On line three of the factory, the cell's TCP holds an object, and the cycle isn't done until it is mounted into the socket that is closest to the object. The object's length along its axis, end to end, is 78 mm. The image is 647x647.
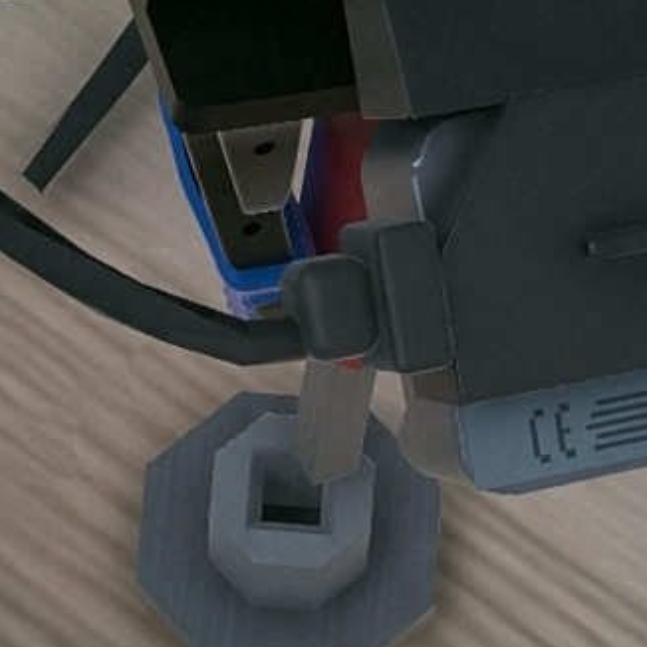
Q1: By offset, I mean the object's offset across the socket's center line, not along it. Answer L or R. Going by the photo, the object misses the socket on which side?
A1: R

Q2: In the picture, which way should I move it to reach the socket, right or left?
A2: left

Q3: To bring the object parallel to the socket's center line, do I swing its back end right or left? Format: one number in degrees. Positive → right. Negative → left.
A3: -4.1

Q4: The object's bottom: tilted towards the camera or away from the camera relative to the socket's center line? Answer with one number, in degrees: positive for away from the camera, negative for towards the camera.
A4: -18.4

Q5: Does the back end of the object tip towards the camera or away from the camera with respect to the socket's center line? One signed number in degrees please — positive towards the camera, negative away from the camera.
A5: -18.4

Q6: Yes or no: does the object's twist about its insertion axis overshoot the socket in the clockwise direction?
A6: No

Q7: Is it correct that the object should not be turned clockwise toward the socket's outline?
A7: No

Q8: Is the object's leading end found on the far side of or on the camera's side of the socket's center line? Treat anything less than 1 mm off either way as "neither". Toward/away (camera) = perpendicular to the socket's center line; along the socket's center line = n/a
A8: Far side

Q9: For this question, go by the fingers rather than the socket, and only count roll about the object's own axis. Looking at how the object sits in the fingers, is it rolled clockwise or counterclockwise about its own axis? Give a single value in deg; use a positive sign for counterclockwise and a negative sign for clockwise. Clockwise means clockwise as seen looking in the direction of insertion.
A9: 8.5

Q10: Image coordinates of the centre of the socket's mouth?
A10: (292, 490)

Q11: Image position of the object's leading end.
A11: (322, 466)

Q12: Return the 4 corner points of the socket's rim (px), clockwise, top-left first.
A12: (255, 449), (335, 455), (329, 531), (248, 525)

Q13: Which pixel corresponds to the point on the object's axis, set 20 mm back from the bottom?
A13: (338, 380)

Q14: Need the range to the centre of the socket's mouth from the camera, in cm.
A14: 56.6 cm

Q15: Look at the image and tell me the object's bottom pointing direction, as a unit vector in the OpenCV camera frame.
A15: [-0.13, 0.63, 0.77]

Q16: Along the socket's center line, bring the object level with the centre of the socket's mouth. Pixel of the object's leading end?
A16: (320, 477)

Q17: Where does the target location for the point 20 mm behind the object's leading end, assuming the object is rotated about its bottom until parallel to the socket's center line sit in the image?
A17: (326, 418)
